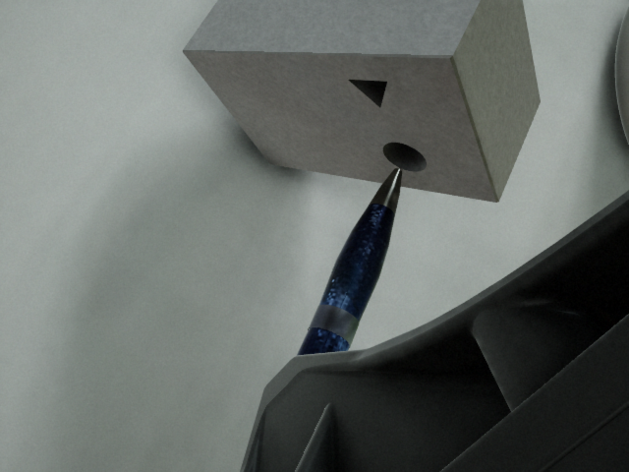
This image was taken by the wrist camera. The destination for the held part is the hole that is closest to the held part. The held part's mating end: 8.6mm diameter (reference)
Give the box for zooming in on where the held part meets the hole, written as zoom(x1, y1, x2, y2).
zoom(310, 100, 460, 250)
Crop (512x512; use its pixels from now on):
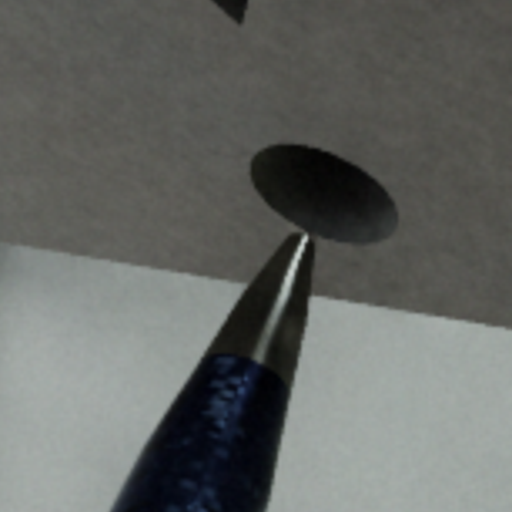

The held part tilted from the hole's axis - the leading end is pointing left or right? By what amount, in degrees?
3° left

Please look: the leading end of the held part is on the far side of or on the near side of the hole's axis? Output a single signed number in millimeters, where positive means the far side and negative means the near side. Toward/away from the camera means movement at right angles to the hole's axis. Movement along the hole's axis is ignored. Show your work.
Leading end at (301, 242), hole at (323, 195)
Gap along the axis ≈ 4.5 mm
Pushed straight in, it lands at (323, 197)
Its miss has a component of 2.1 px to the far side
Scale that way ≈ 6.29 px/mm
Offset = 2.1 / 6.29 = 0.3 mm
=> 0.3

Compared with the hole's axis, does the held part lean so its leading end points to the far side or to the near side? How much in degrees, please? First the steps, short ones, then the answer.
Leading end at (301, 242)
20 mm back along its center line: (217, 445)
If it were straight, that would be at (197, 452)
The difference has a component of 12.6 px to the near side
At about 4.92 px/mm, that's 12.6 / 4.92 = 2.6 mm
Its back end leans asin(2.6 / 20) = 7° that way, so its leading end points to the far side
=> 7° to the far side

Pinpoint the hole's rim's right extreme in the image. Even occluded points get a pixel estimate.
(395, 230)

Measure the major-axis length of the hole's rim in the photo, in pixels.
160

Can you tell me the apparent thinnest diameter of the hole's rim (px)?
81

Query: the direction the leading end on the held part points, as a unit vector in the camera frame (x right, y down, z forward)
[0.38, -0.81, 0.45]

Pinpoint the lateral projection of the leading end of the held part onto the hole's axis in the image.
(300, 240)

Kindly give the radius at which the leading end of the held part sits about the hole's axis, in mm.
0.3
